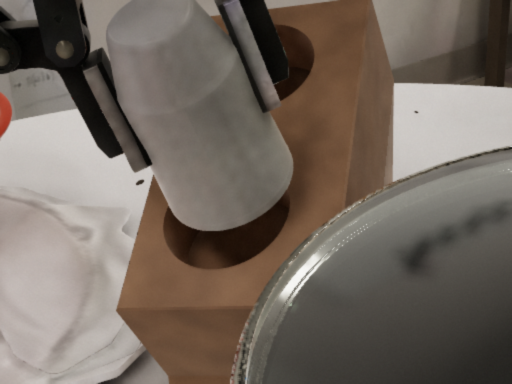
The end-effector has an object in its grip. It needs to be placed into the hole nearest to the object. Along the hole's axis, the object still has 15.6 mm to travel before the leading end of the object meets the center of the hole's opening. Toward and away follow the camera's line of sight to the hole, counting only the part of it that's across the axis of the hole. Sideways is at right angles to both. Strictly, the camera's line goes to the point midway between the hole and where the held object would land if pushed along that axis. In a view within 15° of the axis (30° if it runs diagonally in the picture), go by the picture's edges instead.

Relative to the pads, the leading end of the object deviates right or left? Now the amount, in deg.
0 degrees

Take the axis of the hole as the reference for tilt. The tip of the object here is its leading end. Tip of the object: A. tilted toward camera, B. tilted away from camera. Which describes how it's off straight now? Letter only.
A

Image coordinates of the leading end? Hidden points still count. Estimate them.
[230, 180]

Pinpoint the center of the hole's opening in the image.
[225, 212]

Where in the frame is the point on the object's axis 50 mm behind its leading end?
[175, 69]

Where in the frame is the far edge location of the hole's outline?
[203, 170]

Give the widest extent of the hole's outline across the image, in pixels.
133 px

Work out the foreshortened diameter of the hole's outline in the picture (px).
100 px

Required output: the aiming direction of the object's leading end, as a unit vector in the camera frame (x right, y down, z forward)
[0.32, 0.66, 0.68]

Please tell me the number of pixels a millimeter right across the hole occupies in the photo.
2.9

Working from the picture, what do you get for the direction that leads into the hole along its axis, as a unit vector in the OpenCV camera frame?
[0.29, 0.60, 0.75]

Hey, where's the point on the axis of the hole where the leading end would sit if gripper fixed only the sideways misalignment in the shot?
[210, 185]

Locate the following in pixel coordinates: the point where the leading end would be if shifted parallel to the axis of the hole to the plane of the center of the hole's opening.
[244, 207]

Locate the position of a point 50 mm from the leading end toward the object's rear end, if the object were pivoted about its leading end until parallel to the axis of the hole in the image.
[177, 78]
